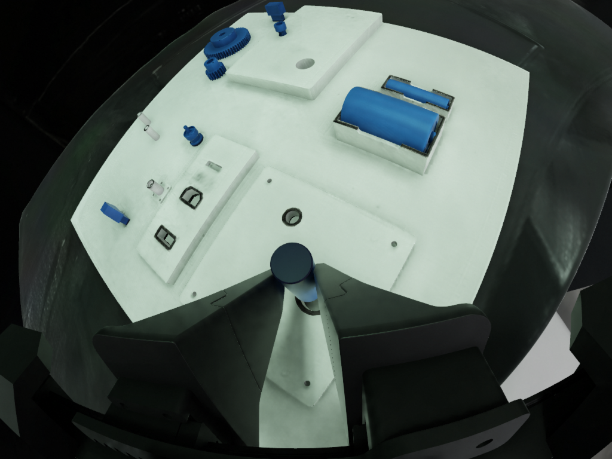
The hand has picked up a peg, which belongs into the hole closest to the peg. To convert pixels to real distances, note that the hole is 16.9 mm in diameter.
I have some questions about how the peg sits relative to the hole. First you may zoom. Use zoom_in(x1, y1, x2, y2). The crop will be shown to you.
zoom_in(240, 240, 350, 350)
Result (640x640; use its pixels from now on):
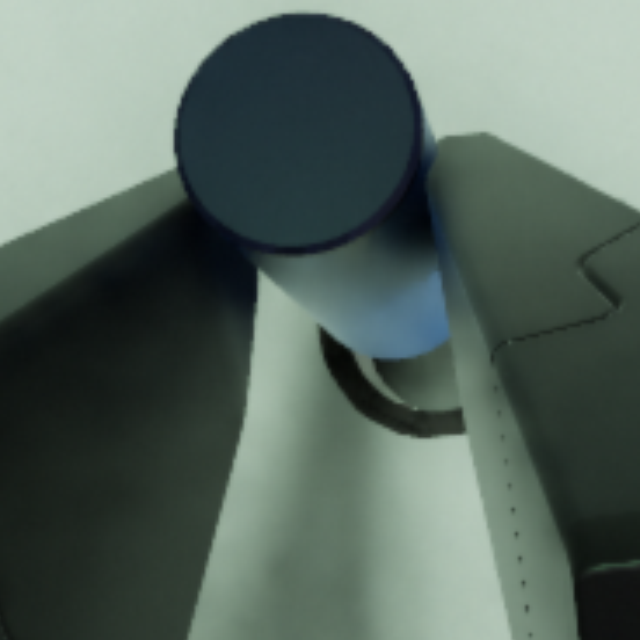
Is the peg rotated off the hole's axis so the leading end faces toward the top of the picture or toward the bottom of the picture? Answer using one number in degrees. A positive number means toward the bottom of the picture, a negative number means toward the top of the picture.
3
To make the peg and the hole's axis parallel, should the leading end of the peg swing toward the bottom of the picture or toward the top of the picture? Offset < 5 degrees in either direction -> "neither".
neither
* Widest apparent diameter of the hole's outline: 181 px
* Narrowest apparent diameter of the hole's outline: 175 px
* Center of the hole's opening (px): (435,321)
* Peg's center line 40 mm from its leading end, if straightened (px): (263,197)
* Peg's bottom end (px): (393,274)
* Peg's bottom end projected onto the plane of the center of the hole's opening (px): (403,280)
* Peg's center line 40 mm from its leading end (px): (320,166)
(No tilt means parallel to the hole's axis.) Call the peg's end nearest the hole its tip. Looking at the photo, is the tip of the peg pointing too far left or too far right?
It's pointing too far left.
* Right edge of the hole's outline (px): (526,318)
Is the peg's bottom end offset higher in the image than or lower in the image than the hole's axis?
Higher
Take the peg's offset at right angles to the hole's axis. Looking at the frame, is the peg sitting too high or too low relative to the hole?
Too high
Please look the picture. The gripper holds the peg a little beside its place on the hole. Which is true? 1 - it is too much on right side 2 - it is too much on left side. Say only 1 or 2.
2
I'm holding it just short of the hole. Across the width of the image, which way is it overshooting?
To the left.
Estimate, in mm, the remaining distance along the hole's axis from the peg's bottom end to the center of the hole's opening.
Unclear from nearly end-on: probably 0 to 7 mm. A side view would settle it.
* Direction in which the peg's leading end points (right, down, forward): [0.13, 0.39, 0.91]
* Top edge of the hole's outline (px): (434,231)
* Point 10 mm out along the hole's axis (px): (413,309)
